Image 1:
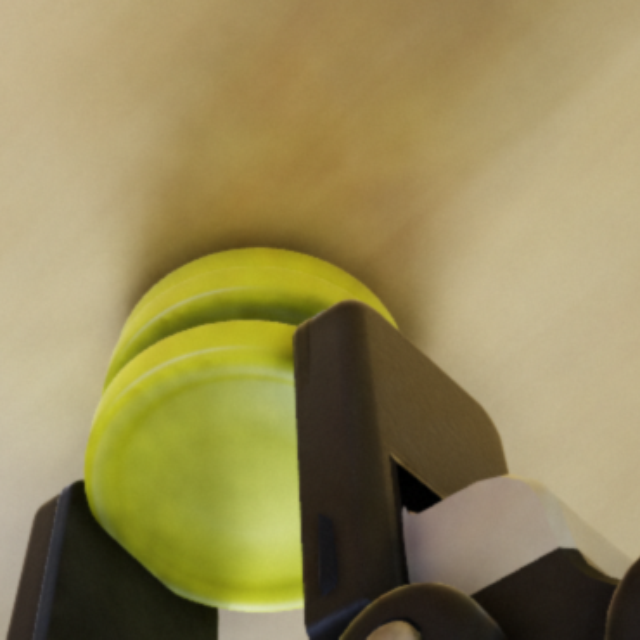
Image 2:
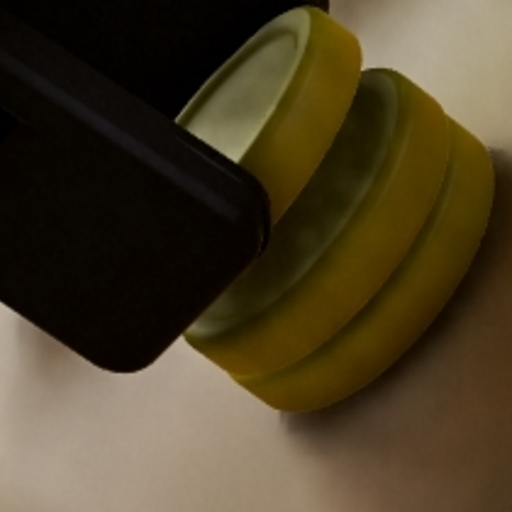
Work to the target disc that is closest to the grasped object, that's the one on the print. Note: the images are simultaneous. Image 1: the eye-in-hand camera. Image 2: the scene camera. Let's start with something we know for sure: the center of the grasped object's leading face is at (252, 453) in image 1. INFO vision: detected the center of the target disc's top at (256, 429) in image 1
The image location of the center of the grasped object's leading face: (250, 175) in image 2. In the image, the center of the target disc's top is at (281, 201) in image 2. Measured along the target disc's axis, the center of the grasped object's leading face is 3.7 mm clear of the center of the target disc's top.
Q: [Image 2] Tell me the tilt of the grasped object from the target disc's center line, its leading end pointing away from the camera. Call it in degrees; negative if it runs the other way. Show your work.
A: If it were straight, the grasped object would be seen about 71° from end-on
It's seen about 74° from end-on
Its rear end leans 74 - 71 = 3° farther from the camera, so its leading end points closer to the camera
Answer: -3
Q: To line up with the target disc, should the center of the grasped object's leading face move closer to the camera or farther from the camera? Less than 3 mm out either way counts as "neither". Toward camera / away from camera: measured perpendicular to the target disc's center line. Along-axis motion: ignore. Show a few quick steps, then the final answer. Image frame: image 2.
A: Image 2: leading end at (250, 175), target disc at (281, 201)
Image 1: leading end at (252, 453), target disc at (256, 429)
Let g be the gap along the axis, d the offset away from image 2's camera, and s the offset downward in image 2
s ≈ -0.2 mm
In image 2 it looks 3.6 mm out along the axis: 0.94 g + 0.35 d = 3.6
In image 1 it looks 2.3 mm out along the axis: 0.56 g + 0.82 d + 0.16 s = 2.3
Solving: g = 3.7 mm, d = 0.3 mm
Answer: neither
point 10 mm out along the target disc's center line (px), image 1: (253, 490)
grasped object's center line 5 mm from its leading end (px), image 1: (250, 487)
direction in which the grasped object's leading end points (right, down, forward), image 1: [0.09, -0.47, 0.88]
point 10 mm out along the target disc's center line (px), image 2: (197, 138)
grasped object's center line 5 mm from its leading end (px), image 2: (208, 143)
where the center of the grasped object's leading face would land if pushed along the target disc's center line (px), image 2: (281, 198)
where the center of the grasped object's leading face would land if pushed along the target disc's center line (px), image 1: (253, 432)
